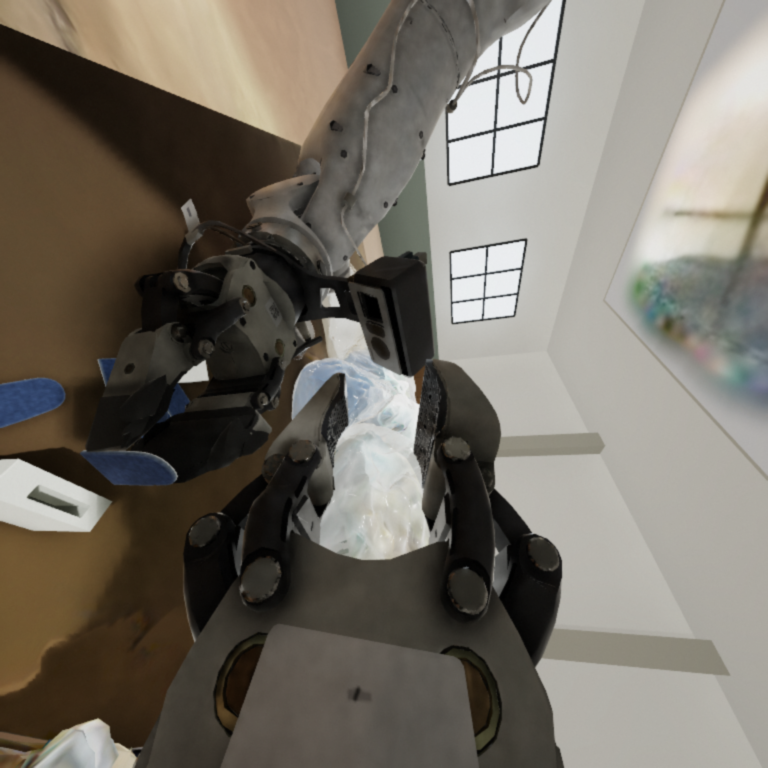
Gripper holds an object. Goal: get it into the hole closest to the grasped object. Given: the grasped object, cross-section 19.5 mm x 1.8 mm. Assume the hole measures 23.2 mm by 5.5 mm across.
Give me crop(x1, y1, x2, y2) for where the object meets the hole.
crop(0, 320, 290, 610)
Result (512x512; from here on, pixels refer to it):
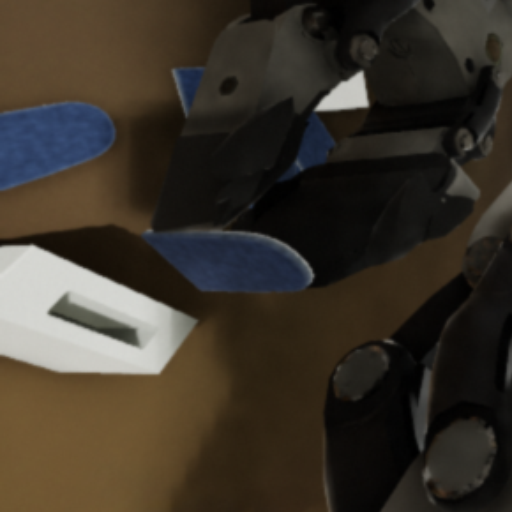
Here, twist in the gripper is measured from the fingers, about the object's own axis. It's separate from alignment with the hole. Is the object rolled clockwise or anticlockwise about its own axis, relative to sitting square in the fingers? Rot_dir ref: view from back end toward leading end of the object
clockwise
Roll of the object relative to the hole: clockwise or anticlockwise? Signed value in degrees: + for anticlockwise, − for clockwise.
-12
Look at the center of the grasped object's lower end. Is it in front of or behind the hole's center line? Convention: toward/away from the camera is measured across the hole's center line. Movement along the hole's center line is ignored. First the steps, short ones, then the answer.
Leading end at (174, 261), hole at (107, 321)
Gap along the axis ≈ 26.7 mm
Pushed straight in, it lands at (88, 264)
Its miss has a component of 39.3 px toward the viewer
Scale that way ≈ 5.32 px/mm
Offset = 39.3 / 5.32 = 7.4 mm
=> in front
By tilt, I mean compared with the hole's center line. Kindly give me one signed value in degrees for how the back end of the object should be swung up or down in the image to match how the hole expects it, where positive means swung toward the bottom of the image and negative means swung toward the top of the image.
-2°
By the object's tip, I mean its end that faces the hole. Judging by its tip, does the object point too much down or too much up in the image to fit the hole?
up
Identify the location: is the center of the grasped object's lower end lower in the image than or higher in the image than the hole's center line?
higher
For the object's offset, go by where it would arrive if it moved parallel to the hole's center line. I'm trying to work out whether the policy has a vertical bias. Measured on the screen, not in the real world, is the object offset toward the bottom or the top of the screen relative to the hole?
Top
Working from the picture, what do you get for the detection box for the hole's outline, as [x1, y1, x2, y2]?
[45, 289, 160, 349]
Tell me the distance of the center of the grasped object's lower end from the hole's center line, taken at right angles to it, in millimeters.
15.2 mm
